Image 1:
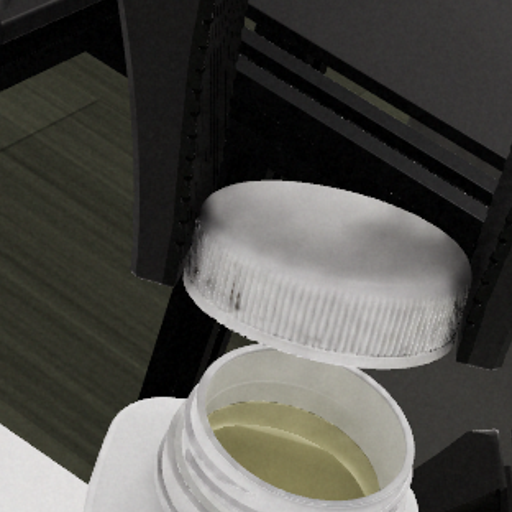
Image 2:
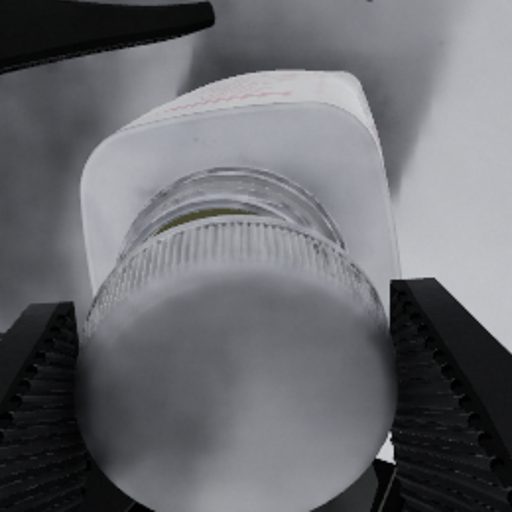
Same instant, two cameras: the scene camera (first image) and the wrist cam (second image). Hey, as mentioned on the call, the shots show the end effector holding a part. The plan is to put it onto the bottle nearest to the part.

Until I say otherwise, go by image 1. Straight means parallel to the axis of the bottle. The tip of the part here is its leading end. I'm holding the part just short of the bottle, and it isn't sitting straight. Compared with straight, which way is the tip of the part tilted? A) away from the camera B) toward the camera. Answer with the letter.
B

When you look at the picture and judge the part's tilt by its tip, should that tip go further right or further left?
The tip should go further left.

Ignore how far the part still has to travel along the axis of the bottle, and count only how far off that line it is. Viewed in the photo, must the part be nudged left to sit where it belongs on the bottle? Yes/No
No

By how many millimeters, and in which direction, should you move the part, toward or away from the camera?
3 mm away from the camera
